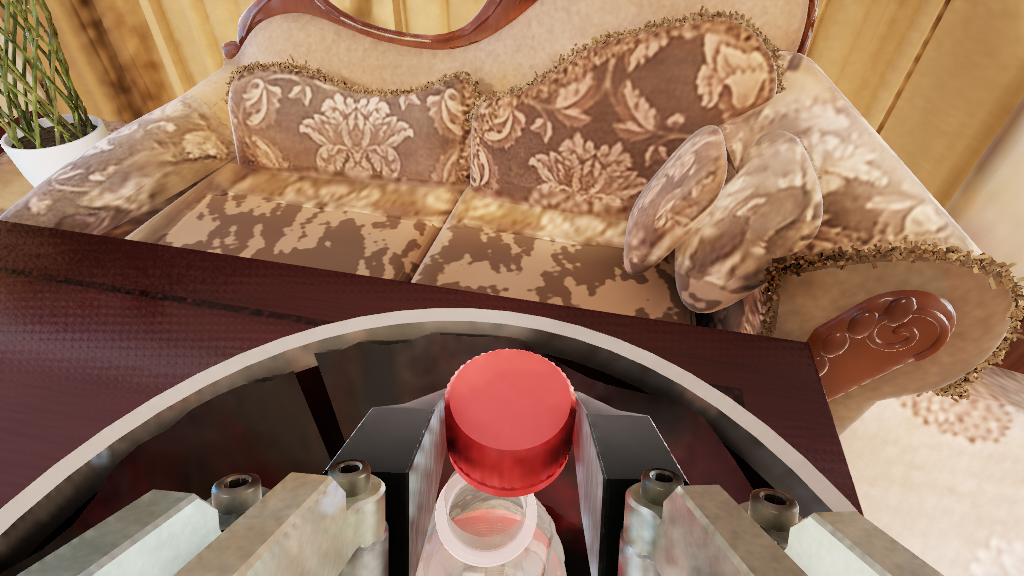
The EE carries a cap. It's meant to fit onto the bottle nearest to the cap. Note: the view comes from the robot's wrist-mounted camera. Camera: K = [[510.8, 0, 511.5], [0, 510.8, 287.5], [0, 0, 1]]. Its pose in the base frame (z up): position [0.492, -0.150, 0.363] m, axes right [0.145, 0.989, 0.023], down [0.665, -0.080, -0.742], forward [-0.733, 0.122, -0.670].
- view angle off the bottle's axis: 24.5 degrees
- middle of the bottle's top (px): (486, 510)
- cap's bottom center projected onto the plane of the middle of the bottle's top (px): (505, 523)
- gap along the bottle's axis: 49.2 mm
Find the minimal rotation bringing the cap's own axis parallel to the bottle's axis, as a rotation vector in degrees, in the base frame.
[0, 0, 0]
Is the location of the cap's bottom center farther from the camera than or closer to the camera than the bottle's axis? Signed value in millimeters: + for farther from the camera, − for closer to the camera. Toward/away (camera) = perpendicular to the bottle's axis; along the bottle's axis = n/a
-4.3
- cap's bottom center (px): (508, 437)
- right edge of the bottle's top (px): (537, 509)
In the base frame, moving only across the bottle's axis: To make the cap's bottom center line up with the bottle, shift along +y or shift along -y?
-y
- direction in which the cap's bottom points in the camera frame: [-0.03, 0.74, 0.67]
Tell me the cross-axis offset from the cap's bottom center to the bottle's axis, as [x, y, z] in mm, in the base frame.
[-5.0, -5.5, 0.0]
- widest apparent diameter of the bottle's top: 104 px
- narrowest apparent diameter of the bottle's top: 100 px
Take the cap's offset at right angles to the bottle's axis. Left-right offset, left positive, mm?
-6.1 mm
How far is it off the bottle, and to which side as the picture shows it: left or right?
6.1 mm to the right
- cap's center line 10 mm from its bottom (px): (509, 414)
